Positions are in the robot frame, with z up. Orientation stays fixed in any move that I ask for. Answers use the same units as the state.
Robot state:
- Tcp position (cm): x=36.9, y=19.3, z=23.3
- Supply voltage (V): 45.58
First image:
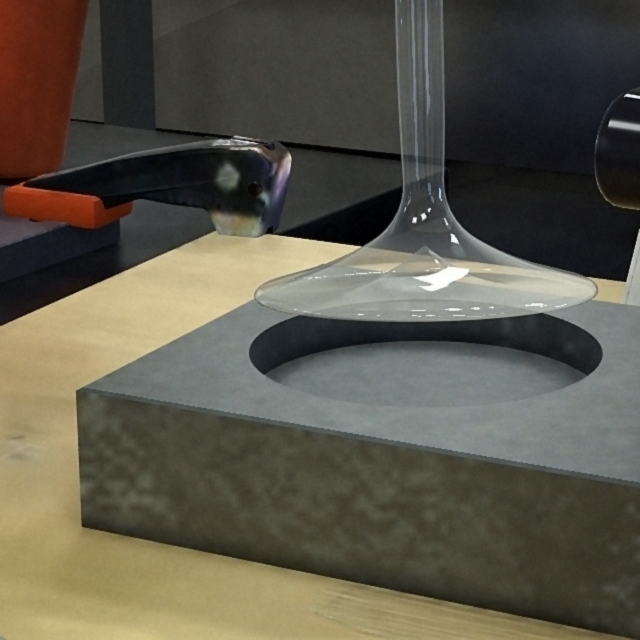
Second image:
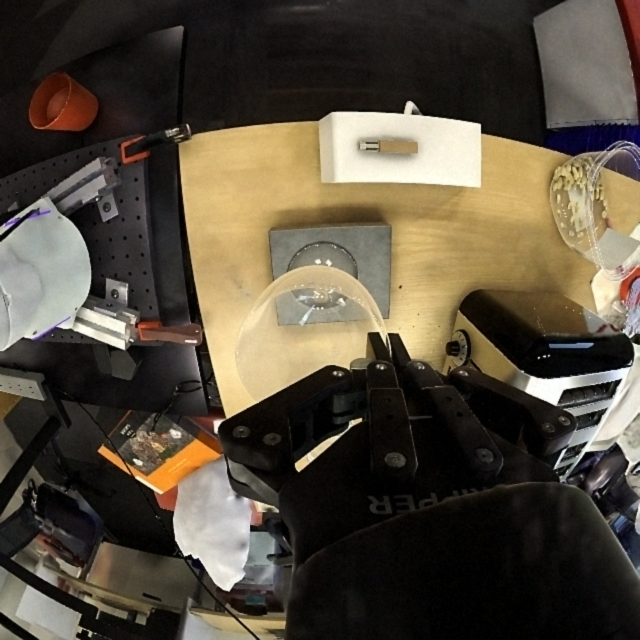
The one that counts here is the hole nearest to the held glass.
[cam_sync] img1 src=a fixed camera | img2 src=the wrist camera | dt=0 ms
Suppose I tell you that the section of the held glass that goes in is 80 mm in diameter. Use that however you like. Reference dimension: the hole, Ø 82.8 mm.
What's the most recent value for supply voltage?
45.58 V
